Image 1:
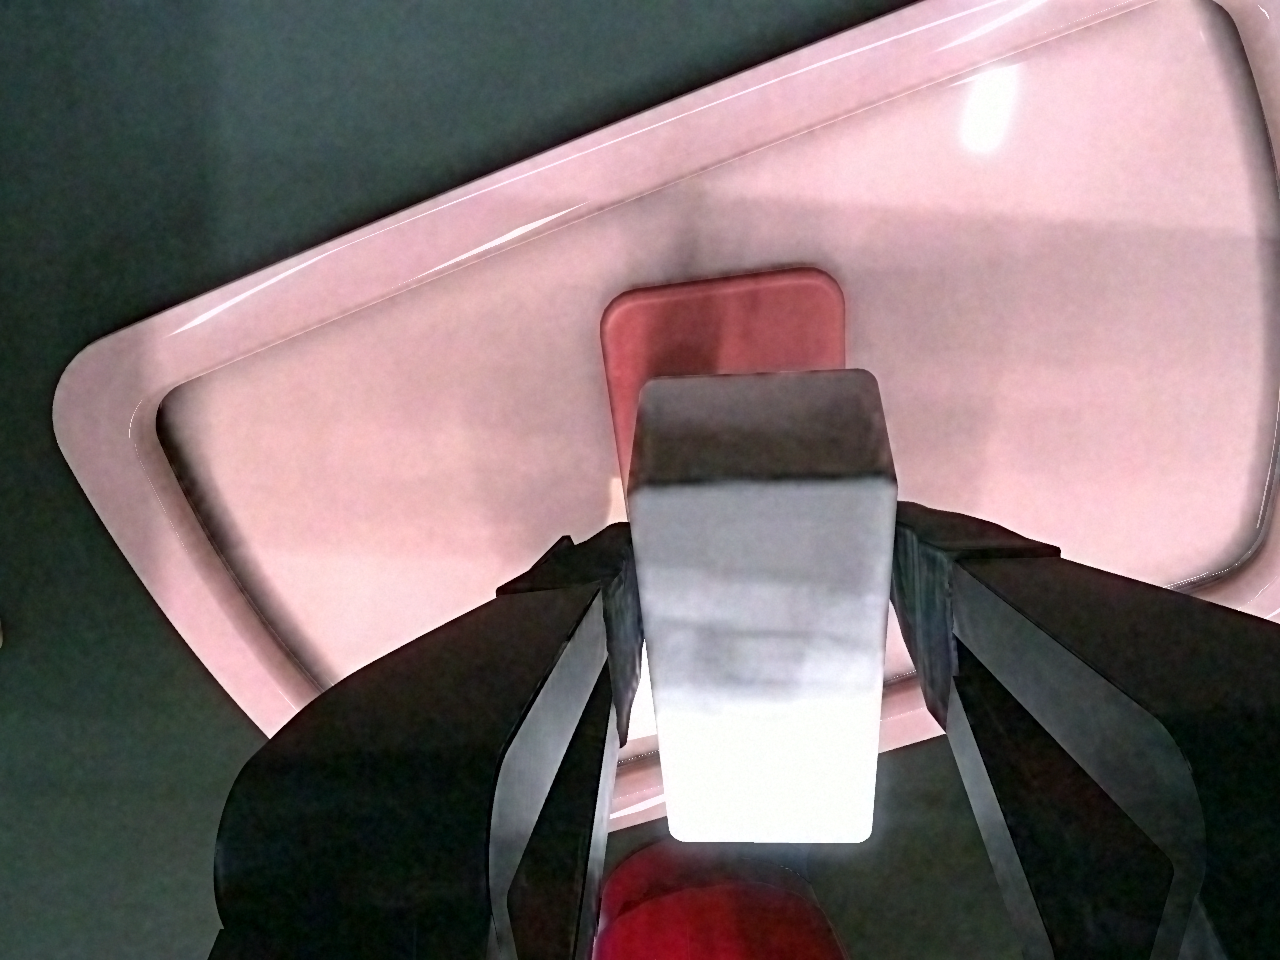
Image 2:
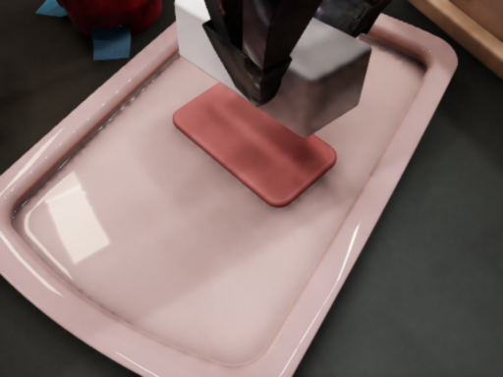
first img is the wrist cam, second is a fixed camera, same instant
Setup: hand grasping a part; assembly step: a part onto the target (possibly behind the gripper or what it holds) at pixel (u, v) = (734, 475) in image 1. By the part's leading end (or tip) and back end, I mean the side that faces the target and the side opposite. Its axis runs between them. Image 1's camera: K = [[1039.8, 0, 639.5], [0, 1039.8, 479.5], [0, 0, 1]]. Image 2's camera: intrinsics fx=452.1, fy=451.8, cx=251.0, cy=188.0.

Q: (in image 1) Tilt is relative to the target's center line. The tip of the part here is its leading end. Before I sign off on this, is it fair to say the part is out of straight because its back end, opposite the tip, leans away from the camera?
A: Yes

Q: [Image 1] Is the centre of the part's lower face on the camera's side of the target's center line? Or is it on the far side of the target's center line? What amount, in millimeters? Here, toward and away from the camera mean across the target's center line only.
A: 8 mm to the camera's side

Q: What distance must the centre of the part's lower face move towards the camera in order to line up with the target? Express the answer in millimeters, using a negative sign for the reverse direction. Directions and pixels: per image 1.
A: -8

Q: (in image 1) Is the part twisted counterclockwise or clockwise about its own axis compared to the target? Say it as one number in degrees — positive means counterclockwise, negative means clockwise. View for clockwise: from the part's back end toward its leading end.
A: -1.4

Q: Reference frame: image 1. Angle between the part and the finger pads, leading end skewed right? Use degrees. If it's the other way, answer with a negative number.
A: +2.9
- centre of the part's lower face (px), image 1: (762, 564)
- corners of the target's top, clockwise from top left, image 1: (592, 300), (847, 266), (849, 617), (644, 642)
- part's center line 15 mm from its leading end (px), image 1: (764, 636)
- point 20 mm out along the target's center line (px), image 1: (750, 538)
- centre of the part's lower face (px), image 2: (263, 81)
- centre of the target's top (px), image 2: (251, 133)
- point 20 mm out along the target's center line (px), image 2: (250, 103)
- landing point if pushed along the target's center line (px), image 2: (263, 142)
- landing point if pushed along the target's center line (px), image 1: (730, 440)
